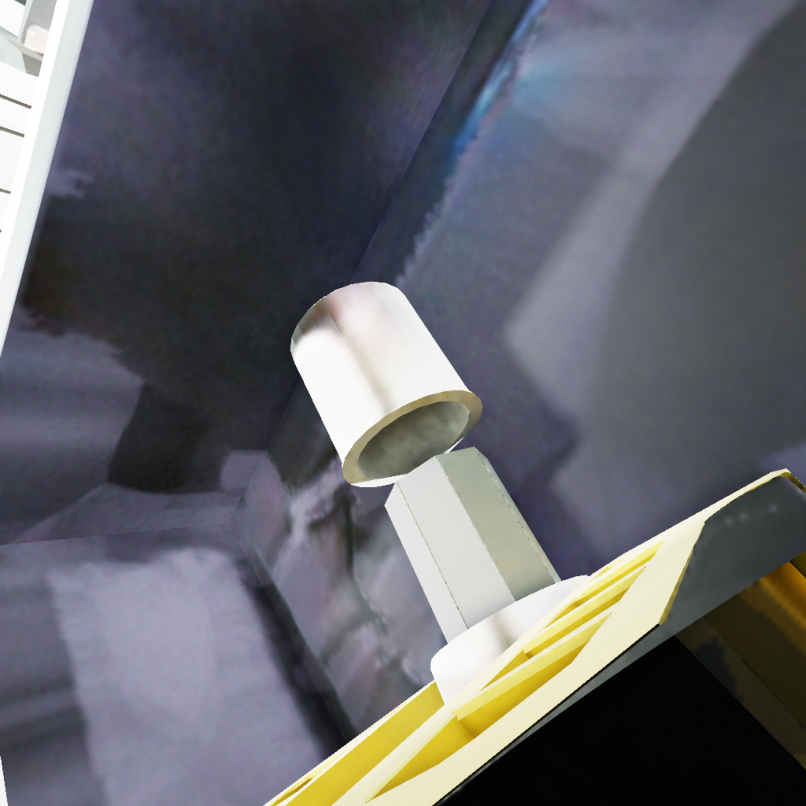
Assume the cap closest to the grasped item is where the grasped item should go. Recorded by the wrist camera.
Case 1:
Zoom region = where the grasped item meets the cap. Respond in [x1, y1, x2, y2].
[300, 370, 630, 700]
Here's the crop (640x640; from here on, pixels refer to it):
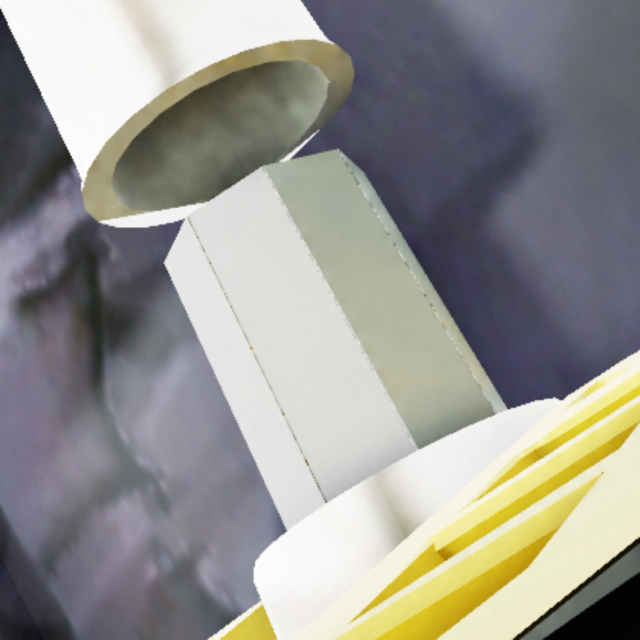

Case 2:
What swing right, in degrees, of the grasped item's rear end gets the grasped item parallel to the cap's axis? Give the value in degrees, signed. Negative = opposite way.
1

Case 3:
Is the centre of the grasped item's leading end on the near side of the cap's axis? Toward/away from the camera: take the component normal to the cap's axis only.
no

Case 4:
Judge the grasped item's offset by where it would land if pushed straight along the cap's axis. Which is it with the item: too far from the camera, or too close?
Too far from the camera, 4 mm.

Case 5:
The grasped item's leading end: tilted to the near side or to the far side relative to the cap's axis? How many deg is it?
far side, 3°
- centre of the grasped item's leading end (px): [264, 215]
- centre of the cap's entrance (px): [222, 139]
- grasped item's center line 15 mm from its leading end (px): [357, 388]
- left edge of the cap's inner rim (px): [116, 200]
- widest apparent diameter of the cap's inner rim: 243 px
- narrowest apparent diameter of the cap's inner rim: 103 px
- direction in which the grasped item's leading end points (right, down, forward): [-0.41, -0.74, 0.53]
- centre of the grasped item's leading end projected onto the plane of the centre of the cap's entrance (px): [233, 160]
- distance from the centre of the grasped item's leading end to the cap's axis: 4 mm
